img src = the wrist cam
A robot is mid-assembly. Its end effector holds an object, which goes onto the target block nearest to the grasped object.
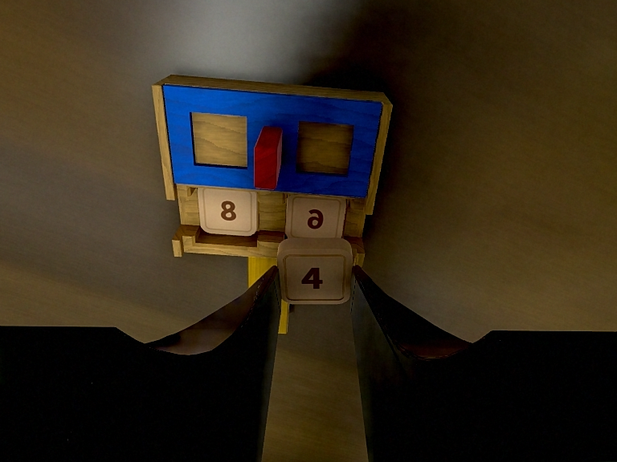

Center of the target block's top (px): (315,219)
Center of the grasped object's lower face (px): (314,265)
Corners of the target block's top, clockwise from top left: (286,190), (348,194), (341,245), (284,241)
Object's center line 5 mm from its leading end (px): (314,274)
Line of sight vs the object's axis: 39°
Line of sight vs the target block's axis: 30°
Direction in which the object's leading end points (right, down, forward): [0.02, -0.56, 0.83]
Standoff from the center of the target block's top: 38 mm
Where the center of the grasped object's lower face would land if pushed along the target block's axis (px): (315,218)
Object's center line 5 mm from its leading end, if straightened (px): (314,273)

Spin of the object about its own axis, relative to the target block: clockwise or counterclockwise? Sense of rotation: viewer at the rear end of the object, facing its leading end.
Counterclockwise

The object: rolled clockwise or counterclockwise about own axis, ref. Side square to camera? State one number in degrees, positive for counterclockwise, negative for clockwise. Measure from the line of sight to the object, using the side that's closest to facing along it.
1

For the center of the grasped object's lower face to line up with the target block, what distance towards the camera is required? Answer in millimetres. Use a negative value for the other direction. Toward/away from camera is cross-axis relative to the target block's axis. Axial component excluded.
0

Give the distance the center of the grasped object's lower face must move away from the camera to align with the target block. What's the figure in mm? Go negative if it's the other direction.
0
